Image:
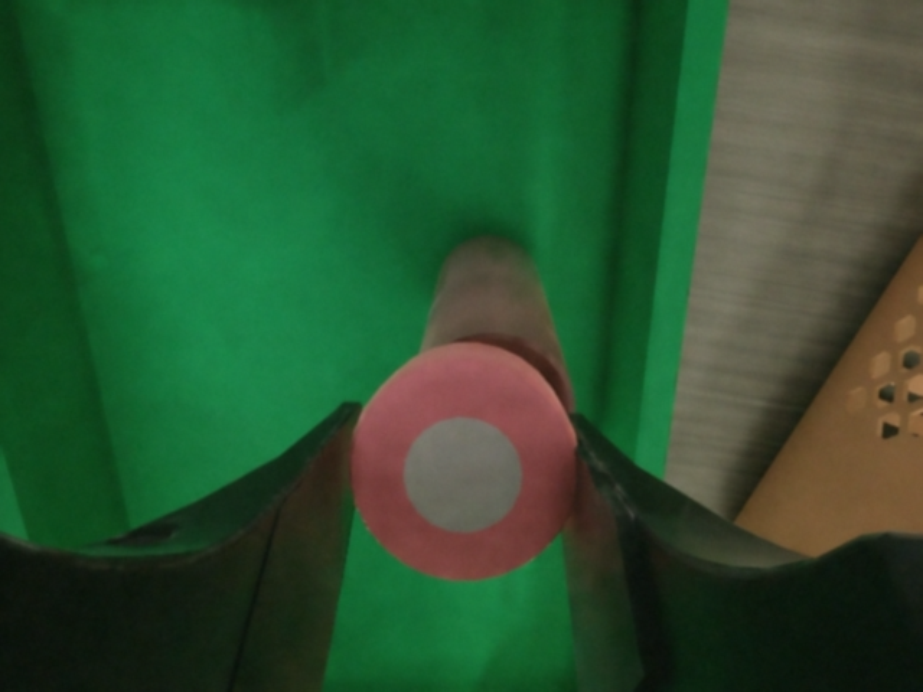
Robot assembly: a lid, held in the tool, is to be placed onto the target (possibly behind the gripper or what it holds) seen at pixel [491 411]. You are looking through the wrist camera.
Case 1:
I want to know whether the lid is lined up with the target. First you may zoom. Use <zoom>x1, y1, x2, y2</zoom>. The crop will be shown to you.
<zoom>310, 260, 660, 610</zoom>
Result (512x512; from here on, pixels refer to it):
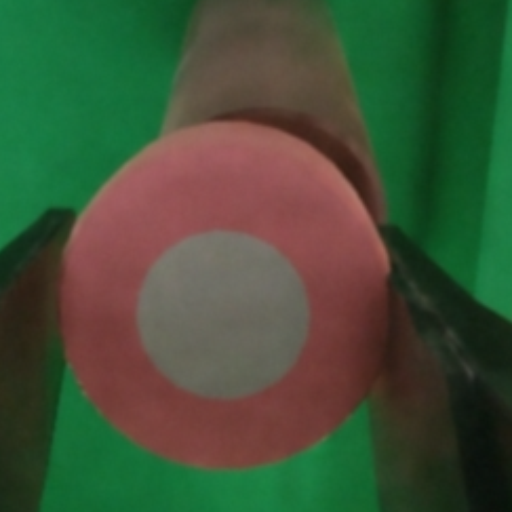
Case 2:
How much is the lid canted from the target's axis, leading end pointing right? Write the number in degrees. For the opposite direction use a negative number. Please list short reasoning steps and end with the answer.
Leading end at (229,265)
20 mm back along its center line: (224,304)
If it were straight, that would be at (225,341)
The difference has a component of 1.5 px left
At about 7.56 px/mm, that's 1.5 / 7.56 = 0.2 mm
Its tail end leans asin(0.2 / 20) = 1° that way, so its leading end points right
Final answer: 1
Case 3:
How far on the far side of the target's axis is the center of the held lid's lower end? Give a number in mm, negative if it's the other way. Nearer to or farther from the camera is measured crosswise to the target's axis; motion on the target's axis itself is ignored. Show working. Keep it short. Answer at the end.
Leading end at (229,265), target at (264,222)
Gap along the axis ≈ 16.0 mm
Pushed straight on, it lands at (232,218)
Its miss has a component of 3.4 px towards the camera
Scale that way ≈ 5.31 px/mm
Offset = 3.4 / 5.31 = 0.6 mm
Final answer: -0.6
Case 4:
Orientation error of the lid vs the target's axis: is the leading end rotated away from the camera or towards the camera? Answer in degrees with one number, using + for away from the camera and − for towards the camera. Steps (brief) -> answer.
If it were straight, the lid would be seen about 30° from end-on
It's seen about 15° from end-on
Its tail end leans 30 - 15 = 15° towards the camera, so its leading end points away from the camera
Final answer: 15
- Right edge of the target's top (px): (388,224)
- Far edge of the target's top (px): (261,327)
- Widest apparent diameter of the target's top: 247 px
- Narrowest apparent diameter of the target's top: 220 px
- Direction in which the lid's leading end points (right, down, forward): [0.04, -0.10, 0.99]
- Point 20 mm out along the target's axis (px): (265,283)
